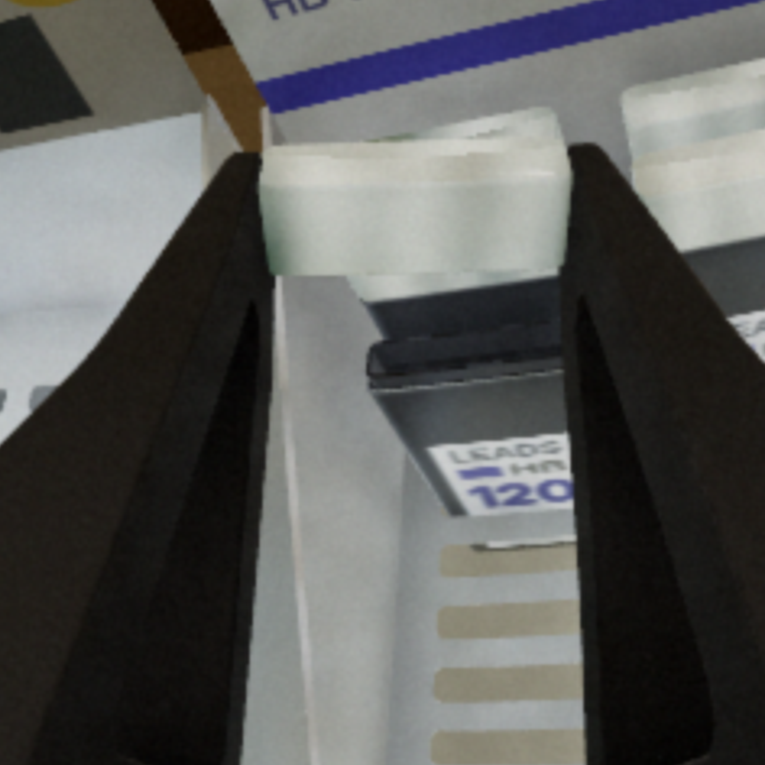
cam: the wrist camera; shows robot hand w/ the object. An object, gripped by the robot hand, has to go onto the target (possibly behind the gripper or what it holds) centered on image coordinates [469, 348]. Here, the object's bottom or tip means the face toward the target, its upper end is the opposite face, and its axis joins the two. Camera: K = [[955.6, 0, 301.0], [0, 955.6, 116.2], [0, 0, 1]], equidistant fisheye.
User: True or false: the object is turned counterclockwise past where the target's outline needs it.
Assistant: True
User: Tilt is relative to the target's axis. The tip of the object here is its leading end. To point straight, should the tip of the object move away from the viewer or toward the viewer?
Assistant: away
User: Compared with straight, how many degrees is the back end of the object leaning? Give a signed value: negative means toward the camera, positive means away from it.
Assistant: +6°
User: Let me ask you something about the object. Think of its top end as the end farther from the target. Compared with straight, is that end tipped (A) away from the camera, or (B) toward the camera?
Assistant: A
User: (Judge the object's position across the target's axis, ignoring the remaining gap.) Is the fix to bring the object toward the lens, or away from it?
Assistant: Away from the lens, 9.4 mm.
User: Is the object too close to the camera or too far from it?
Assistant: Too close
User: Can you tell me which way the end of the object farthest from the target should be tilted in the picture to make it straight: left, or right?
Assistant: Left
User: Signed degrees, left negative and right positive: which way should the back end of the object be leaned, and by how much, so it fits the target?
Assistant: -18°
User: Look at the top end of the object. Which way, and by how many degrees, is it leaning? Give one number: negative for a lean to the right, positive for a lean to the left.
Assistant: -18°
